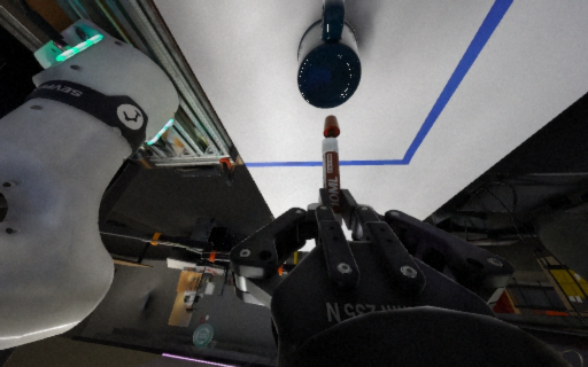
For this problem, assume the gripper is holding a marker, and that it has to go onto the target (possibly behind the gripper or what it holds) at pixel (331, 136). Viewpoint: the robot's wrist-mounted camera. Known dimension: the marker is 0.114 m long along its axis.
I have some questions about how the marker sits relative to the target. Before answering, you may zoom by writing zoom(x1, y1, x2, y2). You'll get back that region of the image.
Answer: zoom(270, 110, 390, 230)
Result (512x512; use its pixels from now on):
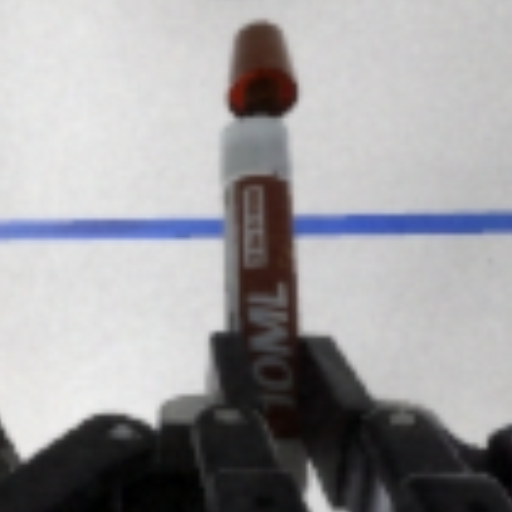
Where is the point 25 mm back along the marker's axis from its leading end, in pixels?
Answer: [257, 220]
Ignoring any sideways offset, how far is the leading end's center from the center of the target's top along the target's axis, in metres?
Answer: 0.0060 m
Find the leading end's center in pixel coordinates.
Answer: [254, 135]
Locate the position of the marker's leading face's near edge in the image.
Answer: [252, 115]
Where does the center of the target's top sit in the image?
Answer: [263, 111]
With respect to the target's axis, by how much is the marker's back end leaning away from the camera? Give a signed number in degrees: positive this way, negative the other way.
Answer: 14
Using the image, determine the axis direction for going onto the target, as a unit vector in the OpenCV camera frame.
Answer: [0.07, -0.83, 0.55]
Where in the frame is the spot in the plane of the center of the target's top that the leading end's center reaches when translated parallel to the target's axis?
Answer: [253, 119]
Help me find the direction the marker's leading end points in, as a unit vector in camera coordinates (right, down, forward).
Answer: [0.03, -0.94, 0.33]
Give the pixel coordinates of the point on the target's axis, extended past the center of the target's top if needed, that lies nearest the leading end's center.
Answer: [264, 126]
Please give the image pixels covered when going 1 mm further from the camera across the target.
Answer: 2.9
